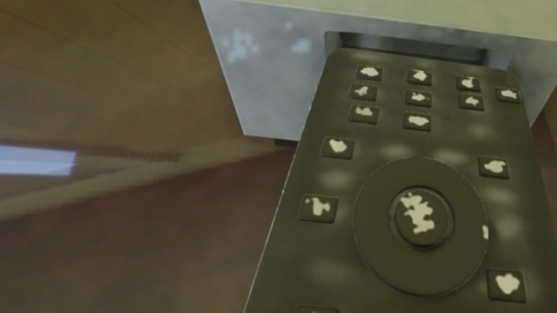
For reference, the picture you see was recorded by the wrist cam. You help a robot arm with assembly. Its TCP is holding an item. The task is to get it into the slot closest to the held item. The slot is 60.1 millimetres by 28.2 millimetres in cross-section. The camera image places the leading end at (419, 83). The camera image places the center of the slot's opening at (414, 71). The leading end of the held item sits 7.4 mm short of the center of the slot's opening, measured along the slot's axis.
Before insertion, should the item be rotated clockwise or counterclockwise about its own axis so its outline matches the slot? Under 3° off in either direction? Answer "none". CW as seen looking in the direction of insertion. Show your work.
Across its leading end, its midline runs from (336, 72) to (499, 93)
Matched to the slot, that would run from (336, 72) to (500, 92)
So it's rolled about 1° clockwise
Answer: none
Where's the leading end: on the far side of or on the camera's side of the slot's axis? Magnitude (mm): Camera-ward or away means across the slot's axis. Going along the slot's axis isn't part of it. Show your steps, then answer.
Leading end at (419, 83), slot at (414, 71)
Gap along the axis ≈ 7.4 mm
Pushed straight in, it lands at (419, 66)
Its miss has a component of 5.1 px towards the camera
Scale that way ≈ 2.08 px/mm
Offset = 5.1 / 2.08 = 2.5 mm
Answer: 2.5 mm to the camera's side
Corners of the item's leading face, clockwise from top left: (336, 44), (511, 68), (489, 115), (336, 95)
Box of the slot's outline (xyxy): [323, 28, 513, 107]
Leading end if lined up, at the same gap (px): (413, 87)
